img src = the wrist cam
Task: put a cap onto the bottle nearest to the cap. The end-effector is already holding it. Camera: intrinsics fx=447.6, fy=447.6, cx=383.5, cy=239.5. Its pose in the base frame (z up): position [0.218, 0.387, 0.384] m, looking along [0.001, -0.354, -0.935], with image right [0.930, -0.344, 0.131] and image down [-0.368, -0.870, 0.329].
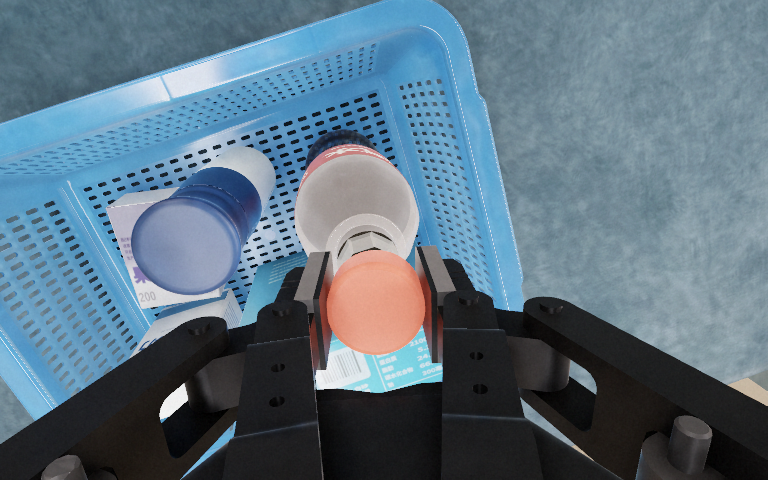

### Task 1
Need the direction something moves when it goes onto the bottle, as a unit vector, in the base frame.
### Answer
[0.00, 0.00, -1.00]

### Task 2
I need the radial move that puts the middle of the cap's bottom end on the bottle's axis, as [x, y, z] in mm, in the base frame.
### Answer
[0.0, -0.3, 0.0]

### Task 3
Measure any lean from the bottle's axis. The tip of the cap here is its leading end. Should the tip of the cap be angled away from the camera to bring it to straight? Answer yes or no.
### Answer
no

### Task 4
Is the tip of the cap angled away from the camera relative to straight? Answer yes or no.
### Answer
yes

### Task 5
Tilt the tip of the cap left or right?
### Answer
Left

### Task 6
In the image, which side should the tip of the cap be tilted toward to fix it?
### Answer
Left

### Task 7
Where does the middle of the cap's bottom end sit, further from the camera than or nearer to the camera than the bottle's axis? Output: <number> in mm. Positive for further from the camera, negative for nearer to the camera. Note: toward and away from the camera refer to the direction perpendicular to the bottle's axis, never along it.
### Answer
-0.2

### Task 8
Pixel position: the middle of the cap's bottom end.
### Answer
(376, 291)

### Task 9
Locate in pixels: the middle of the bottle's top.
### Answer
(371, 274)

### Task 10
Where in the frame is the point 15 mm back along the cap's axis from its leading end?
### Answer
(375, 309)

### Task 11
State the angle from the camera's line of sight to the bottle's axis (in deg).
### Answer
24 degrees

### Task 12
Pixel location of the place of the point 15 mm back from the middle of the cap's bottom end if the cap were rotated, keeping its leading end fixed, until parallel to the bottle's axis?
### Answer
(381, 313)

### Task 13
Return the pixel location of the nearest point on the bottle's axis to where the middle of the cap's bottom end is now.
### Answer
(376, 292)

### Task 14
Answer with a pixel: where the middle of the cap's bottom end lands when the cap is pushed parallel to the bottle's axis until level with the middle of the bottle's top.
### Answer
(371, 274)
